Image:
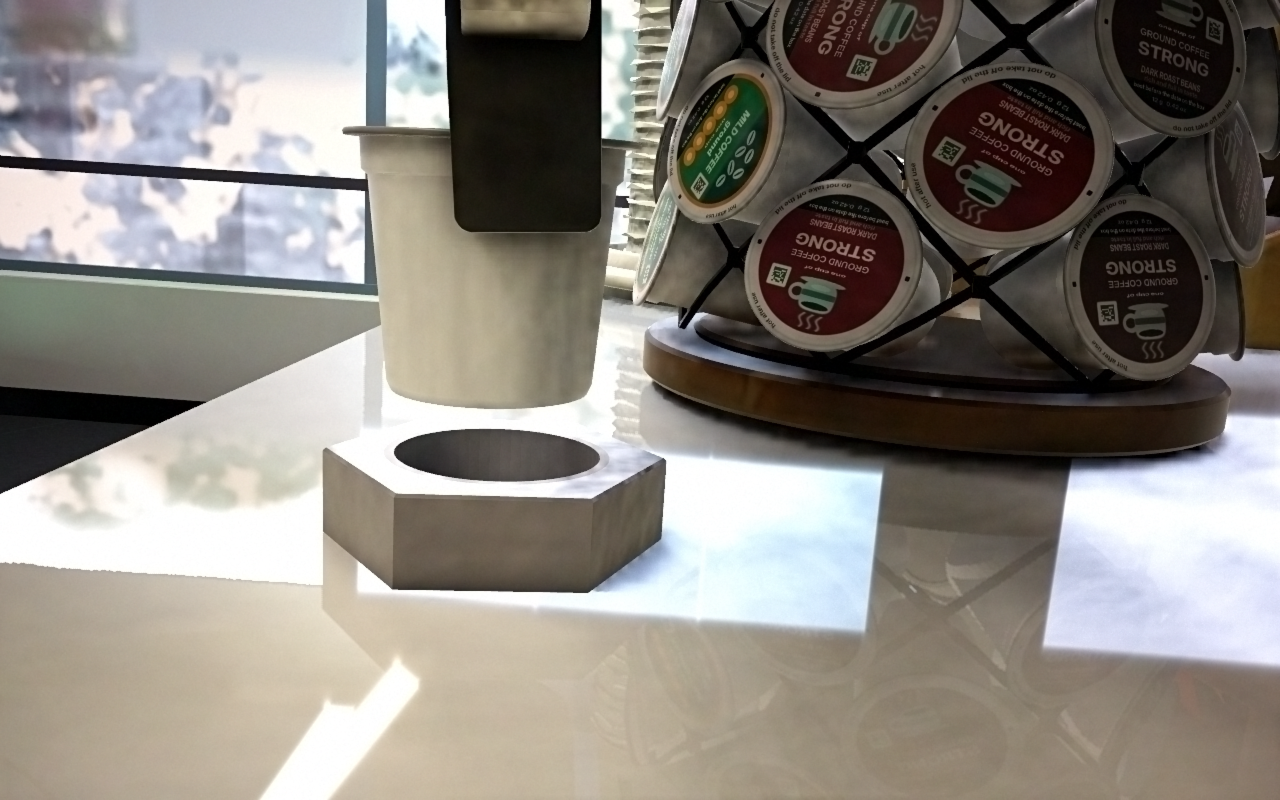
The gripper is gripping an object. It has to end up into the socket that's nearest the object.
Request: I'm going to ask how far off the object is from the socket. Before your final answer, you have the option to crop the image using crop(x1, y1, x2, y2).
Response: crop(300, 160, 710, 570)
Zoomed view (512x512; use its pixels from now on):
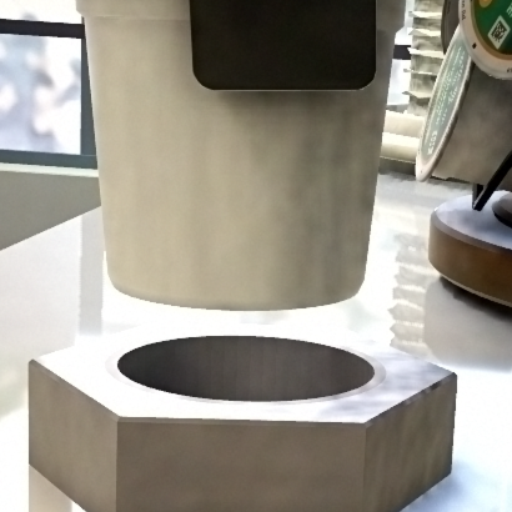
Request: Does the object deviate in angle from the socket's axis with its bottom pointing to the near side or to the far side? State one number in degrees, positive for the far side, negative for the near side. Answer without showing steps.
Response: 0
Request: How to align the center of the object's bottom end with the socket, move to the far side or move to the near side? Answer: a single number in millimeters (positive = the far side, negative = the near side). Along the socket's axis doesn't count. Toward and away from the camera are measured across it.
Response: 11
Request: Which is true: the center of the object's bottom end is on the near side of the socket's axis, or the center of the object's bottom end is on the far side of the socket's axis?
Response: Near side
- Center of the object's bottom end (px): (237, 286)
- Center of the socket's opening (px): (247, 365)
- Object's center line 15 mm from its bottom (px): (239, 183)
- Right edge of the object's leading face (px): (362, 289)
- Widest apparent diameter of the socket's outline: 256 px
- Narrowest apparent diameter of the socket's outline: 66 px
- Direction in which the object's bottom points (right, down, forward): [-0.05, 0.98, 0.21]
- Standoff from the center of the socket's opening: 15 mm
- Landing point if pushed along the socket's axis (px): (234, 385)
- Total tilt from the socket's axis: 1°
